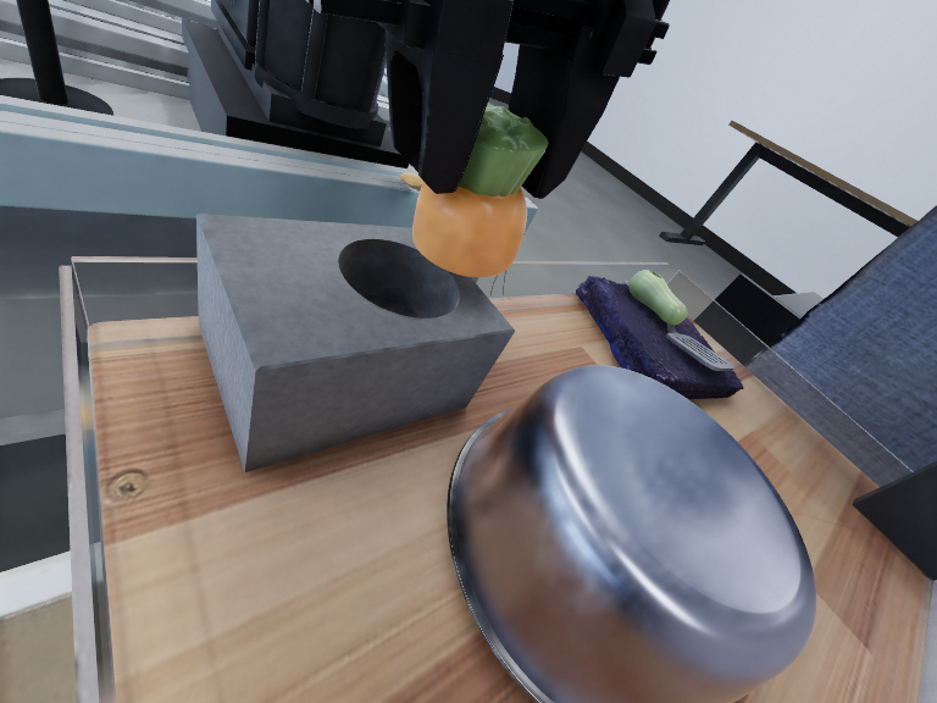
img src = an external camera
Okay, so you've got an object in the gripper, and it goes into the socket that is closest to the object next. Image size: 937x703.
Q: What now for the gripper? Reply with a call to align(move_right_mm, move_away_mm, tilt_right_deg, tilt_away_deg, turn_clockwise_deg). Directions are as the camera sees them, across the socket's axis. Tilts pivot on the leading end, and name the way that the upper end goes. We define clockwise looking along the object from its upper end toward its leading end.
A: align(-16.1, -13.0, 9, 6, 0)
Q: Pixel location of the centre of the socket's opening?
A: [401, 275]
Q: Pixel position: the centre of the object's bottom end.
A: [463, 246]
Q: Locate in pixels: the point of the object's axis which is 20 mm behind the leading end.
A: [477, 194]
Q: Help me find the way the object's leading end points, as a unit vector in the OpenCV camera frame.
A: [-0.23, 0.66, 0.71]
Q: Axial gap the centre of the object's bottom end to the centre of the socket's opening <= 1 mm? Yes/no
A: No
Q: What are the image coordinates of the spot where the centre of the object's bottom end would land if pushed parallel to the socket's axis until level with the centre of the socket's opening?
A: [450, 276]
